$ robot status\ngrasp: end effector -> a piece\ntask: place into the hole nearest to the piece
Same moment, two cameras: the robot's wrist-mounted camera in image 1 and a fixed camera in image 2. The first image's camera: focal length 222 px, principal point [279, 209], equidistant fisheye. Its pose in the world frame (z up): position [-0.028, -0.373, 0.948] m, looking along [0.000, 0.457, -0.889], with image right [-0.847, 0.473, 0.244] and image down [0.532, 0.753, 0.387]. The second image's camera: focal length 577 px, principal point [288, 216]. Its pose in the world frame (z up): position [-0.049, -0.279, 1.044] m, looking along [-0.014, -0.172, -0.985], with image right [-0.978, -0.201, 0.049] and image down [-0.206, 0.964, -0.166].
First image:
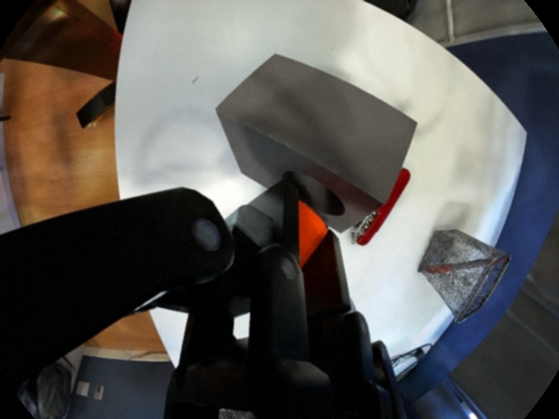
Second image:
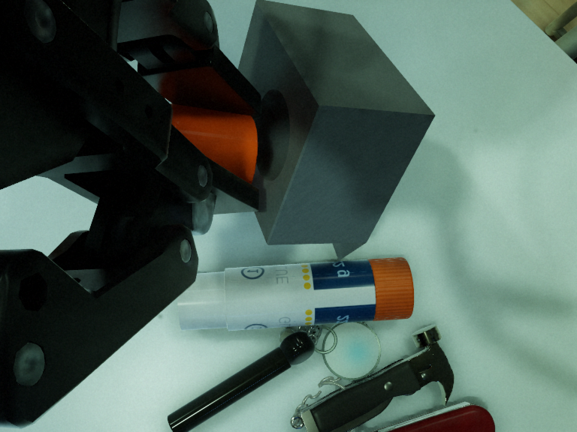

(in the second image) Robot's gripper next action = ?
Tilt the piece's back end 5° toward the bottom of the picture and 2° to the near side, pivoting on its leading end. Shift the piece 7.4 mm toward the top of the picture and 6.2 mm to the near side. Then push it straight in.
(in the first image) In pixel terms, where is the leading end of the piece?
[300, 213]
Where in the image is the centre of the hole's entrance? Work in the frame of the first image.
[312, 195]
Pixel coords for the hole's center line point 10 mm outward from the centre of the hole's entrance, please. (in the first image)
[299, 216]
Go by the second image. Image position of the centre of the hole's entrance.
[270, 135]
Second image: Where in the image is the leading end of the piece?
[242, 158]
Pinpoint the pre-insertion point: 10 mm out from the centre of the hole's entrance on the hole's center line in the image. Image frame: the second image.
[239, 133]
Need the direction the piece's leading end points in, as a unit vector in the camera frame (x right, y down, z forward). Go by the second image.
[0.92, 0.08, 0.39]
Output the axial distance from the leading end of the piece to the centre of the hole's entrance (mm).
6.4
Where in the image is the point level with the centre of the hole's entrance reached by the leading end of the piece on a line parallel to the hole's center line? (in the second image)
[261, 158]
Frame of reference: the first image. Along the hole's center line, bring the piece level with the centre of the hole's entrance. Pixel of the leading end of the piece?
[308, 201]
